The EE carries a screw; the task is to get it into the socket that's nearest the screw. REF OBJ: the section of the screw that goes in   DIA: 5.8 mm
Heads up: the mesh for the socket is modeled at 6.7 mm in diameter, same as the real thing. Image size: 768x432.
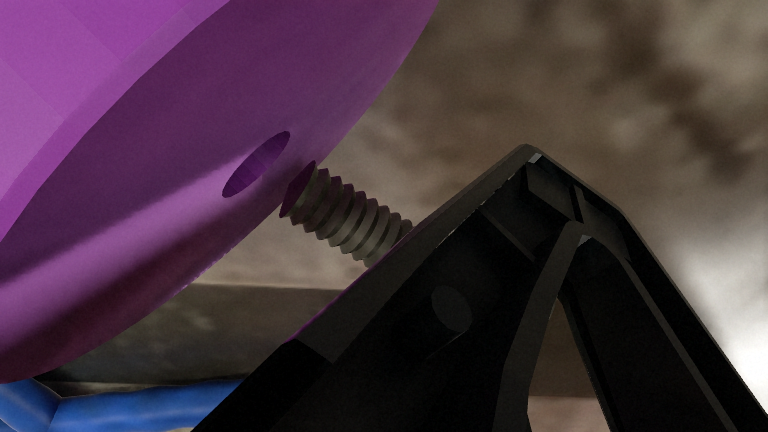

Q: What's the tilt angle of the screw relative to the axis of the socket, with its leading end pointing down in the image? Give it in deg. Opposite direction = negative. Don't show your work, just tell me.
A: 14
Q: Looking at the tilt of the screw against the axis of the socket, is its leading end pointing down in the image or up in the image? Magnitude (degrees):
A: Down, 14°
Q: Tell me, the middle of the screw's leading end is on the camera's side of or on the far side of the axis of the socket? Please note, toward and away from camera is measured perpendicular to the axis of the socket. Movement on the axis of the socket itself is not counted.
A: Far side
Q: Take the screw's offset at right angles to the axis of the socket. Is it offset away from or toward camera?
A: Away
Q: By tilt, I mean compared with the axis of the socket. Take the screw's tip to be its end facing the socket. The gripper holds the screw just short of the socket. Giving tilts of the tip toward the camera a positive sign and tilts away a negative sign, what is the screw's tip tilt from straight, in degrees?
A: +19°
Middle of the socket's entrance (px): [257, 164]
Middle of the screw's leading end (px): [288, 184]
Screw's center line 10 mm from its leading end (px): [382, 240]
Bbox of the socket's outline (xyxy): [222, 131, 289, 197]
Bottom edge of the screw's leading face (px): [271, 213]
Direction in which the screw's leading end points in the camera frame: [-0.80, -0.49, -0.34]
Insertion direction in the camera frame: [-0.72, -0.70, 0.01]
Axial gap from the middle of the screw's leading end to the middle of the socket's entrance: 1.5 mm
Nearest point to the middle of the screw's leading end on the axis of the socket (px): [271, 178]
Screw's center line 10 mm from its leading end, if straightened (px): [372, 265]
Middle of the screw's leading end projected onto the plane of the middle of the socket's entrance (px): [276, 172]
